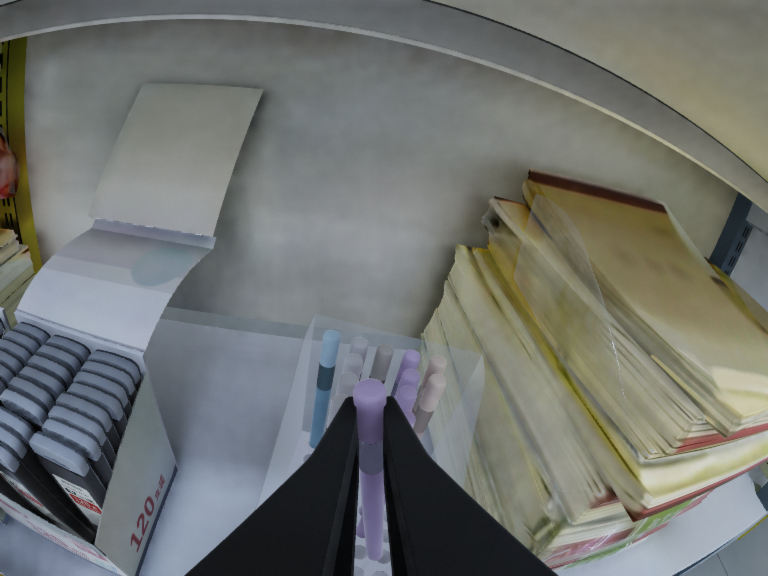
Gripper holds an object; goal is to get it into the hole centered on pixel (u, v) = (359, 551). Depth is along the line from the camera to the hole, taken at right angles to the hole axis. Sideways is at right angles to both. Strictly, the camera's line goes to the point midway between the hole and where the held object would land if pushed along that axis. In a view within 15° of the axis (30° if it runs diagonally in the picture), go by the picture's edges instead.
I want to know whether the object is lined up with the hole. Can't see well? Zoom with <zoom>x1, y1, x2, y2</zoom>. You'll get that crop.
<zoom>340, 476, 440, 576</zoom>
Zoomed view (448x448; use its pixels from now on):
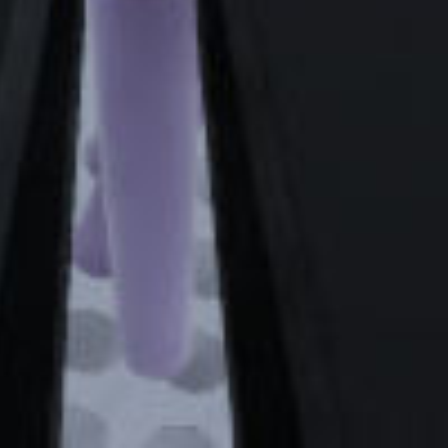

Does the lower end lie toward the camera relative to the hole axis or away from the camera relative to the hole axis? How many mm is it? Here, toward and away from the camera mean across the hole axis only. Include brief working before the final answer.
Lower end at [155, 351], hole at [87, 339]
Gap along the axis ≈ 9.2 mm
Pushed straight in, it lands at [141, 373]
Its miss has a component of 6.4 px toward the camera
Scale that way ≈ 7.1 px/mm
Offset = 6.4 / 7.1 = 0.9 mm
Answer: toward, 0.9 mm

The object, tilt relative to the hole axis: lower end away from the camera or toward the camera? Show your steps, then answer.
Lower end at [155, 351]
50 mm back along its center line: [150, 197]
If it were straight, that would be at [254, 191]
The difference has a component of 46.1 px toward the camera
At about 8.9 px/mm, that's 46.1 / 8.9 = 5.2 mm
Its tail end leans asin(5.2 / 50) = 6° that way, so its lower end points away from the camera
Answer: away

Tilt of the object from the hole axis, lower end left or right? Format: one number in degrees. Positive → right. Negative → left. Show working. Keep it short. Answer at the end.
Lower end at [155, 351]
50 mm back along its center line: [150, 197]
If it were straight, that would be at [254, 191]
The difference has a component of 88.4 px left
At about 10.38 px/mm, that's 88.4 / 10.38 = 8.5 mm
Its tail end leans asin(8.5 / 50) = 10° that way, so its lower end points right
Answer: 10

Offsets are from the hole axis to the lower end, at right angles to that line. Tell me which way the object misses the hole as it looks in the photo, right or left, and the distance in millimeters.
Right, 7.9 millimeters

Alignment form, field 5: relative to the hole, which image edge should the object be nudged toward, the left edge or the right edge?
Left edge
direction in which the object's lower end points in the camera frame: [-0.01, 0.85, 0.53]
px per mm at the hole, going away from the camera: 7.1
